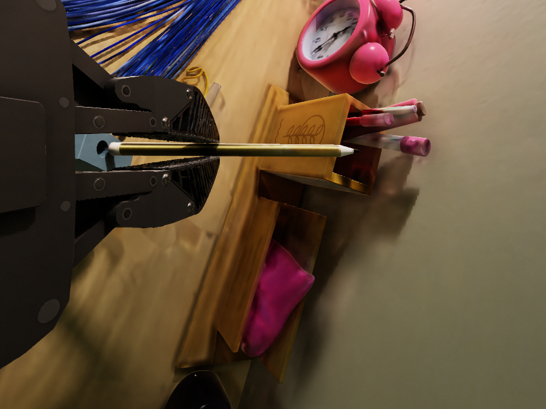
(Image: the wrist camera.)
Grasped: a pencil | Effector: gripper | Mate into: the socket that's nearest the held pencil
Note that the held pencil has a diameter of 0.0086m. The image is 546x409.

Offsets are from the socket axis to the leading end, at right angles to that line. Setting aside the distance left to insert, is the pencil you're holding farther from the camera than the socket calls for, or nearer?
Farther
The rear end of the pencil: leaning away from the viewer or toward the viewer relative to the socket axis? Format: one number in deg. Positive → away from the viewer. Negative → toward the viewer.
1
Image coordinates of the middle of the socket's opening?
(102, 148)
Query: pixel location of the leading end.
(111, 148)
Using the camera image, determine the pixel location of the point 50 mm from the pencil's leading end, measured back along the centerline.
(192, 149)
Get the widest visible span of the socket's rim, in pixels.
17 px
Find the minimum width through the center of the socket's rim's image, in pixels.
12 px
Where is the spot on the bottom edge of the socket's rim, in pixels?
(102, 157)
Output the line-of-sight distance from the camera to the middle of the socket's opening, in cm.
22.9 cm
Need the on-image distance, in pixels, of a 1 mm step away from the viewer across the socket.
1.1
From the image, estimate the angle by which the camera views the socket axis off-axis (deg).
58°
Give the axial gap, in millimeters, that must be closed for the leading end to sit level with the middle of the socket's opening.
2.0 mm
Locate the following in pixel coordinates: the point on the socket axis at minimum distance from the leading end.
(106, 149)
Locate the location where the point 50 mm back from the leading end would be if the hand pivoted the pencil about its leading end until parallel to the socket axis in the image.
(192, 149)
